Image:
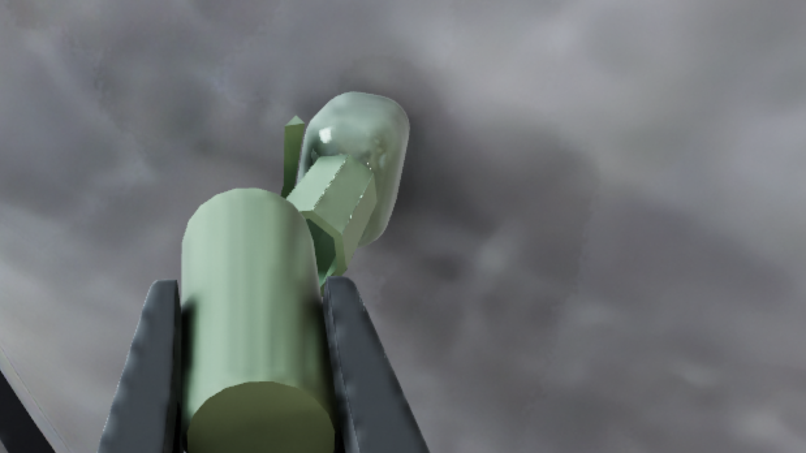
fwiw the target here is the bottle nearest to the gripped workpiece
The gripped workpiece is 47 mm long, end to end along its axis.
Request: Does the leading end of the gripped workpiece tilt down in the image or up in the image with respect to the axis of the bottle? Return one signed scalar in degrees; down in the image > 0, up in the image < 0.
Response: -10

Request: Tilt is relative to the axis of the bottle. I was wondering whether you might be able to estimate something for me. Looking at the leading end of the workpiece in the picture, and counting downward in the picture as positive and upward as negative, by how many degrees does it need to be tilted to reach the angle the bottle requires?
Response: +10°

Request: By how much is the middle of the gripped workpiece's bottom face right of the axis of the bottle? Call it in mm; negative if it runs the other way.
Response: -7.1

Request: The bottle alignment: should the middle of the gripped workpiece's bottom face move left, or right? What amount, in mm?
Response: 7.1 mm right

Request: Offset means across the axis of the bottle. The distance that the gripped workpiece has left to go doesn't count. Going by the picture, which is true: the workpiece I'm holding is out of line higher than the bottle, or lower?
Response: higher

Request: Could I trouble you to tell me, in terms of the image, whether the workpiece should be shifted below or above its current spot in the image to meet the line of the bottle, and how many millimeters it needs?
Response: Below, 3.4 mm

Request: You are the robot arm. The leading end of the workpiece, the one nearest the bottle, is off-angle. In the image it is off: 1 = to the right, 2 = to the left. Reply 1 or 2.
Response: 2

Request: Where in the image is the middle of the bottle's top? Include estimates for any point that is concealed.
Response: (298, 255)

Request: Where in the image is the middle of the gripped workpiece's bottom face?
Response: (246, 245)

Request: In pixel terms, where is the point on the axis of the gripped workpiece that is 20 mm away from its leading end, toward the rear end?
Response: (251, 313)

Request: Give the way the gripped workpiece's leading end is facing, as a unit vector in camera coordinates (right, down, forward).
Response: [0.05, -0.45, 0.89]

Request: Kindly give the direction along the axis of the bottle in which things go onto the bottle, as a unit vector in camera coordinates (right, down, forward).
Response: [0.32, -0.26, 0.91]

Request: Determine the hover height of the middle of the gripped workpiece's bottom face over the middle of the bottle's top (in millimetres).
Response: 7.5

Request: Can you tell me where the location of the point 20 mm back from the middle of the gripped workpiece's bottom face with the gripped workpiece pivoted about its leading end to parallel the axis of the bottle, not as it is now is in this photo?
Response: (213, 287)

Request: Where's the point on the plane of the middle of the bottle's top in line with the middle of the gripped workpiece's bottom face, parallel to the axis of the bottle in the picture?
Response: (257, 231)
